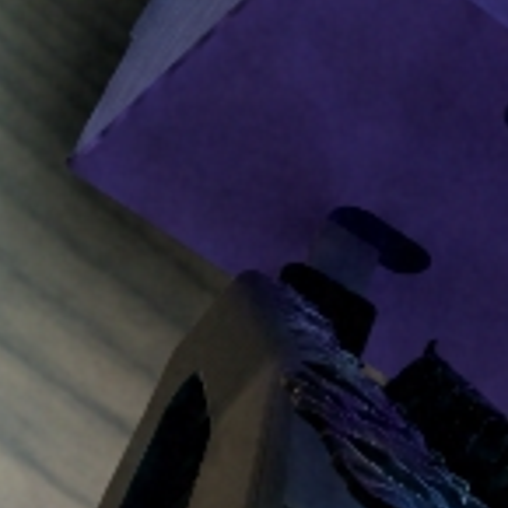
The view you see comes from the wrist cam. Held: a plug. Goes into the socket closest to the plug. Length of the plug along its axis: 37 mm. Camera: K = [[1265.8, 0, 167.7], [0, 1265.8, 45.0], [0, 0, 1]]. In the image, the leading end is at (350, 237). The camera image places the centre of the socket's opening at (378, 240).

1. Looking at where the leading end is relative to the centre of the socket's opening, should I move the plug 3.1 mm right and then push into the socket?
Not yet. Tilt the plug's tail end 2° right and 10° toward the camera, pivoting on its leading end. Then make that move, and slide it straight in.
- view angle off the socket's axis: 57°
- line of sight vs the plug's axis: 67°

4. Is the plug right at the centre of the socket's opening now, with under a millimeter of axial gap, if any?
yes
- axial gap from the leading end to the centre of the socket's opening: 0.6 mm
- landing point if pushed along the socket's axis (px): (352, 232)
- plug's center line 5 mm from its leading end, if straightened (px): (338, 272)
